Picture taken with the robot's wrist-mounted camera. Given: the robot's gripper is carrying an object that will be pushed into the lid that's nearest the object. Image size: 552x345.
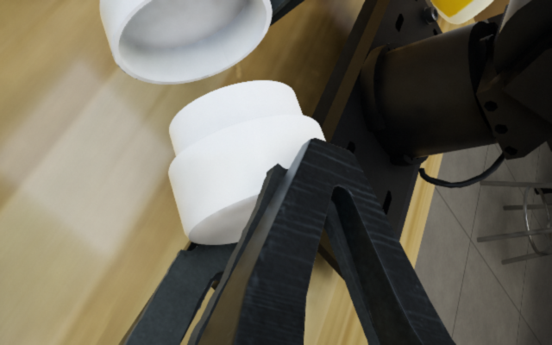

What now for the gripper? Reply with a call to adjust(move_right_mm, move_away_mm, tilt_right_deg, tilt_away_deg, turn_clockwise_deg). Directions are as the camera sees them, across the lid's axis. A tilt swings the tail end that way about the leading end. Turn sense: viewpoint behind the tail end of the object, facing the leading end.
adjust(-1.6, -14.5, 2, -1, 0)
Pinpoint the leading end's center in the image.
(233, 116)
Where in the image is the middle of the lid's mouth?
(195, 36)
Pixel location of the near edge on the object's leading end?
(222, 87)
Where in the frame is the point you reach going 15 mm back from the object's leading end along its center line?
(253, 178)
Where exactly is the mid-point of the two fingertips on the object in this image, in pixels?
(269, 196)
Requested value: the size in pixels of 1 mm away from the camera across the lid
2.9
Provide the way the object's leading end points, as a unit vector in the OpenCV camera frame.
[-0.31, -0.90, 0.31]
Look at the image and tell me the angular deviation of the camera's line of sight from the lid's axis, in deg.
55°
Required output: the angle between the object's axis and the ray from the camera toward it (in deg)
65°
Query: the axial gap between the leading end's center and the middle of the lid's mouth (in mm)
12.7 mm
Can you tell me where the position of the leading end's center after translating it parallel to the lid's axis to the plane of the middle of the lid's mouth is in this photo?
(215, 69)
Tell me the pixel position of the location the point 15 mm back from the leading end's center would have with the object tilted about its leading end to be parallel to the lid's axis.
(256, 176)
